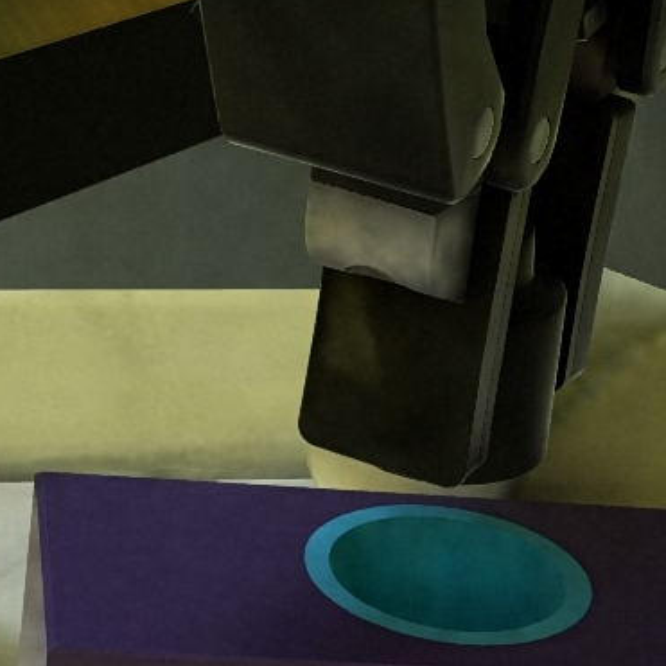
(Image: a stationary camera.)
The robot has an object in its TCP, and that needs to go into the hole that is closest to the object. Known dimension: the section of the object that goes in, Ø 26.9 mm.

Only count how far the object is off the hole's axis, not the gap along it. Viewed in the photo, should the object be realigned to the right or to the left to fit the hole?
Right
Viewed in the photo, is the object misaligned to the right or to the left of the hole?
Left
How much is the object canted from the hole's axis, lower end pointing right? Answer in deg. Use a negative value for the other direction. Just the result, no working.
0
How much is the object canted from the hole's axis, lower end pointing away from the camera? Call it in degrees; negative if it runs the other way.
1
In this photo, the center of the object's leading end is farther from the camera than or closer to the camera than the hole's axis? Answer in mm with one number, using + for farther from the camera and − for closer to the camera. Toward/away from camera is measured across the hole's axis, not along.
1.4
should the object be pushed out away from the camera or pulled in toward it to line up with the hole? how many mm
pulled in toward the camera, 1.4 mm
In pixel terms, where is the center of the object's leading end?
[436, 436]
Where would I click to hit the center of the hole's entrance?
[447, 572]
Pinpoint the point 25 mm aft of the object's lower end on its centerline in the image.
[466, 246]
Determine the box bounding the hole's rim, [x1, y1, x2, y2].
[329, 515, 567, 632]
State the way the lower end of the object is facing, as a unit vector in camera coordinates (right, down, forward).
[-0.10, 0.88, 0.47]
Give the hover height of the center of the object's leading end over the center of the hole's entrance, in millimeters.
17.3
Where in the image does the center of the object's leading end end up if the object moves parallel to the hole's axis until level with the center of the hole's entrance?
[416, 561]
